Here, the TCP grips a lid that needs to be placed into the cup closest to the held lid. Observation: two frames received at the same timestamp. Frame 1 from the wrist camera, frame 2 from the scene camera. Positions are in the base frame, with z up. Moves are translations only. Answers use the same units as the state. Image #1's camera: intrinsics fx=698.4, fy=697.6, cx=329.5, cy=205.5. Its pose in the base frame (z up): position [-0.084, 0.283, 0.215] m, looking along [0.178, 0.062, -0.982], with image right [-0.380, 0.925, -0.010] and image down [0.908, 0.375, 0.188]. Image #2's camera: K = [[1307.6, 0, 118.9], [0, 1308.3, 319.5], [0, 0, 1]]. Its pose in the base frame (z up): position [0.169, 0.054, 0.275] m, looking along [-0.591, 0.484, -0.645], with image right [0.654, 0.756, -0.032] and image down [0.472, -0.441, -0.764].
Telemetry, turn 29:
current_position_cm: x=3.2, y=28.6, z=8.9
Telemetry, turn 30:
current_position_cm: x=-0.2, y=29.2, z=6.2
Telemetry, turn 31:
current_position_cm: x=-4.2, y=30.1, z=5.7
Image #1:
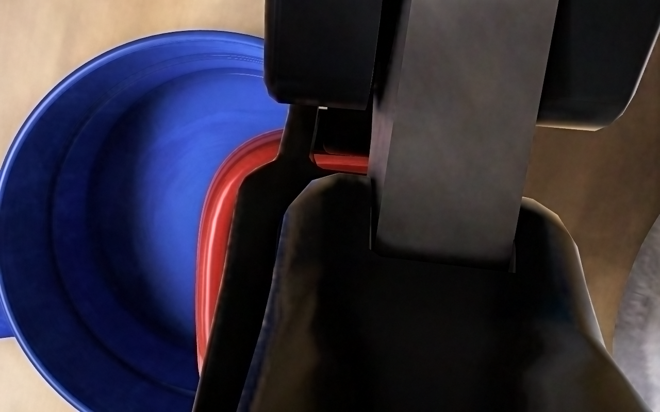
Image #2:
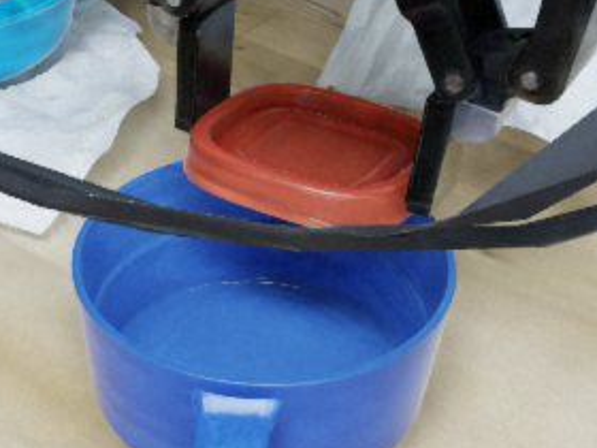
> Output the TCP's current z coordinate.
5.7
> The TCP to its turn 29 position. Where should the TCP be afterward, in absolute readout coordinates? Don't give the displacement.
x=3.2, y=28.6, z=8.9
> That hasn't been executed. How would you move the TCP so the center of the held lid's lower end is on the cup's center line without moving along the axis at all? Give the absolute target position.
x=-3.3, y=27.0, z=5.7
